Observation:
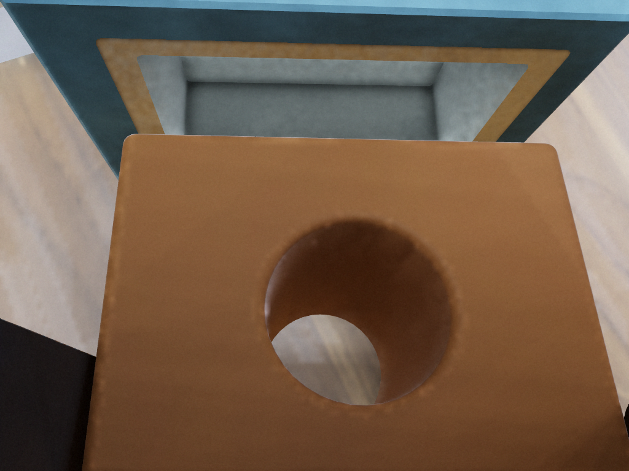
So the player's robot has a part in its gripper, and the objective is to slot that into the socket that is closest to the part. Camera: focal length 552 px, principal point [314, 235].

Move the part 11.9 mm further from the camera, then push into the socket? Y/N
No. Swing the part's back end 7° further from the camera, pivoting on its leading end. Then make that move, and guide it straight in.
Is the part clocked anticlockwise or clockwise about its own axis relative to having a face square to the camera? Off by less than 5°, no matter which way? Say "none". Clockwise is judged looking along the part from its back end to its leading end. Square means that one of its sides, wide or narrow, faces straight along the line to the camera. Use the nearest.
clockwise
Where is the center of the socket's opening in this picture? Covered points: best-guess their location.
[324, 132]
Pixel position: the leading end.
[329, 209]
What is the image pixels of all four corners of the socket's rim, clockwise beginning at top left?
[134, 54], [531, 64], [442, 180], [182, 179]
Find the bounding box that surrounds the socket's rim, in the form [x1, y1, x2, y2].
[134, 54, 531, 180]
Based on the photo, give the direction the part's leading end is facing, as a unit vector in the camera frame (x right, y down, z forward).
[-0.03, -0.91, 0.41]
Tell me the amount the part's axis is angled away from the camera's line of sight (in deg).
63
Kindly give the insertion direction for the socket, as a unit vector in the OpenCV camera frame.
[-0.03, -0.95, 0.30]
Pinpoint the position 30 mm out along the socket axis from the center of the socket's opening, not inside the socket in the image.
[330, 292]
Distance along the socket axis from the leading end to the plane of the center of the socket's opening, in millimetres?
19.4 mm
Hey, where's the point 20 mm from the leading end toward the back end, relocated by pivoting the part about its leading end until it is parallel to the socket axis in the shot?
[334, 341]
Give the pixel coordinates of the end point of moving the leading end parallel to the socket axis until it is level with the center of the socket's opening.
[325, 98]
